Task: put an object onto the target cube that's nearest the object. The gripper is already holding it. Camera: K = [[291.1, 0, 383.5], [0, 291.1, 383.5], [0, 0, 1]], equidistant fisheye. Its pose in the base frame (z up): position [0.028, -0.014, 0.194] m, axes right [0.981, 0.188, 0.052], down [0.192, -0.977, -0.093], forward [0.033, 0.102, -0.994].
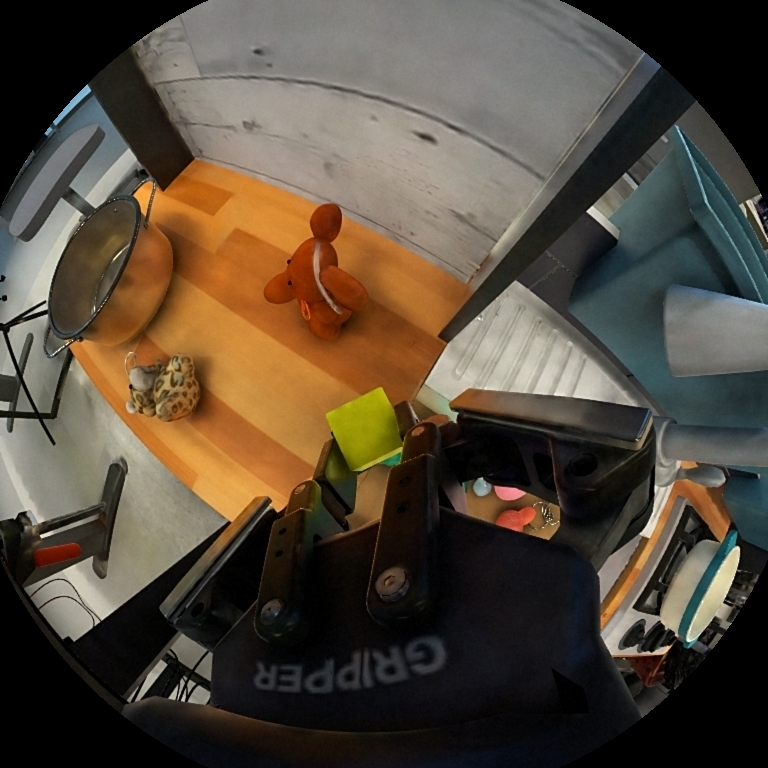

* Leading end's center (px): x=373, y=435
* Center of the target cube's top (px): x=365, y=442
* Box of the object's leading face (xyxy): [338, 401, 409, 471]
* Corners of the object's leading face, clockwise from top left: x=338, y=424, x=385, y=401, x=409, y=447, x=360, y=471
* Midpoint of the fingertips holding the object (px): x=373, y=434
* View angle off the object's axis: 9°
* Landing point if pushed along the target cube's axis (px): x=373, y=434
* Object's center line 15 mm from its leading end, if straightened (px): x=373, y=438

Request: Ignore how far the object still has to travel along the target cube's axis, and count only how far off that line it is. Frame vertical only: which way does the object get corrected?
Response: Toward the bottom

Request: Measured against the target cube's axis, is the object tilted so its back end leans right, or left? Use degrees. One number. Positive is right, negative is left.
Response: -7

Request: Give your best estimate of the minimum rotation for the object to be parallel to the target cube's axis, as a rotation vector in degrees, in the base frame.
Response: [10, 9, 0]

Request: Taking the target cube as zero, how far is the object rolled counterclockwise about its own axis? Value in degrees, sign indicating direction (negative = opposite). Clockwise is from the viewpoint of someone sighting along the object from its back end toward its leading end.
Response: -4

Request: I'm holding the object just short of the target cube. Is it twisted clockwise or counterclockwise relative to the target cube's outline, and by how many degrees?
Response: Clockwise, 4 degrees.

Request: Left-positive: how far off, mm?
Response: -4.6 mm

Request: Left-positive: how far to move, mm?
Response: 4.6 mm

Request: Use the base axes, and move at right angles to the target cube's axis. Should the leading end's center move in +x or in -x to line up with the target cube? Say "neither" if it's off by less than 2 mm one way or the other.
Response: -x

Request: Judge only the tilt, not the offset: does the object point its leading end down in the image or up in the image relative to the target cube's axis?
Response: Down

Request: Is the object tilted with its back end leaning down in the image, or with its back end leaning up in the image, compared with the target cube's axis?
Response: Up

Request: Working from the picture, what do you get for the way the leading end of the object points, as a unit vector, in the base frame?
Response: [0.16, -0.17, -0.97]
